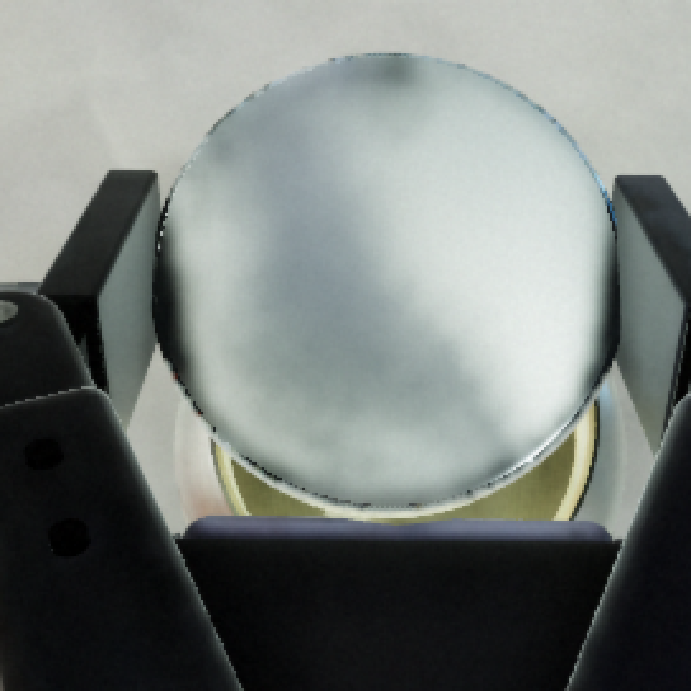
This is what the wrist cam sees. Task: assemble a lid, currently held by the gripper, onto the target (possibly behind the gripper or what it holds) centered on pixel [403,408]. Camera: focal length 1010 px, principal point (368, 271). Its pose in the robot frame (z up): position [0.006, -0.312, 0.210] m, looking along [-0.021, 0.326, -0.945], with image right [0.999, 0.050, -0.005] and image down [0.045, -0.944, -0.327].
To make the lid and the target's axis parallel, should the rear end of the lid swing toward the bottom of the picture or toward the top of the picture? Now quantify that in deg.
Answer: 4 degrees up

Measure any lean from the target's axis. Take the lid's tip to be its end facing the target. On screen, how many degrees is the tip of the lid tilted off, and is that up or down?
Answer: 4°, up

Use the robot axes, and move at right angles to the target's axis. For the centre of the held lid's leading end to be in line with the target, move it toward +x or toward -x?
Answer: +x

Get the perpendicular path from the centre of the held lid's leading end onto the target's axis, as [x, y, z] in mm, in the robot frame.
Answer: [3.3, -14.8, 0.0]

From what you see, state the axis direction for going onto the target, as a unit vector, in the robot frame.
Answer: [0.00, 0.00, -1.00]

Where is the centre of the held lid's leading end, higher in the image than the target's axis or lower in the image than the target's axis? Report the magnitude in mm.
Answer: 14.9 mm higher

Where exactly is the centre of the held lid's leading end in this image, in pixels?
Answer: (387, 290)

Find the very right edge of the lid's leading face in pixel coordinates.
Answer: (608, 290)

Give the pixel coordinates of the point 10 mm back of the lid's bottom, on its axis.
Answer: (388, 273)

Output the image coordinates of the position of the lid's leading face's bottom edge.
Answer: (388, 518)

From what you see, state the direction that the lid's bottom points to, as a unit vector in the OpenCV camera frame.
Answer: [0.00, 0.25, 0.97]

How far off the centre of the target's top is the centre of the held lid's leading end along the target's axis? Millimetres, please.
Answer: Hard to tell when looking along the axis: probably 1 to 17 mm. A side view would help.

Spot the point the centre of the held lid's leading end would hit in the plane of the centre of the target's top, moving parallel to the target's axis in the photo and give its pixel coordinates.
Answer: (386, 313)

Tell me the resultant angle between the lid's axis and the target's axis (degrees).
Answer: 4
